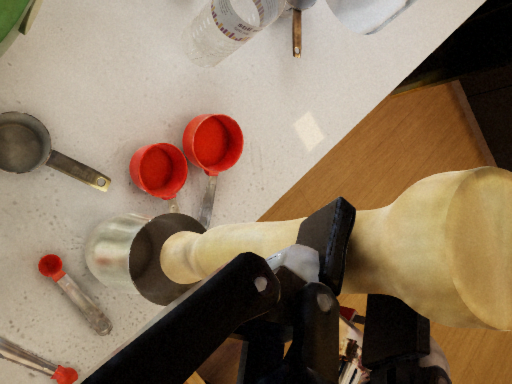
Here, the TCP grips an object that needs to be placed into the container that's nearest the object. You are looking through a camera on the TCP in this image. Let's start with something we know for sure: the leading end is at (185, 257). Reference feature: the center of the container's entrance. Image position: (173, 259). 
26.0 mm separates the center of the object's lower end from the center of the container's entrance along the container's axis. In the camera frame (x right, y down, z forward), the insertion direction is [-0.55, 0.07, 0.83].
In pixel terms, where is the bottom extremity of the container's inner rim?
(165, 305)

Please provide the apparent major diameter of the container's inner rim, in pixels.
92

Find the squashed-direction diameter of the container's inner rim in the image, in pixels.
83

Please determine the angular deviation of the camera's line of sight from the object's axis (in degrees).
15

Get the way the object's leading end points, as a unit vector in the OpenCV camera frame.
[-0.41, 0.14, 0.90]

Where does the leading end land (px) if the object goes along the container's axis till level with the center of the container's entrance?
(172, 255)

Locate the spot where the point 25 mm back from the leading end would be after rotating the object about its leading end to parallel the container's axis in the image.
(198, 259)

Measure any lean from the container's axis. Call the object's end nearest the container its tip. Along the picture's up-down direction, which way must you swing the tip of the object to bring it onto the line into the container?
Upward

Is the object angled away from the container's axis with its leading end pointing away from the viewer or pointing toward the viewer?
away

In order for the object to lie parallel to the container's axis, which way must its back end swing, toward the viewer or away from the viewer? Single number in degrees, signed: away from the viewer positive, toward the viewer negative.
+10
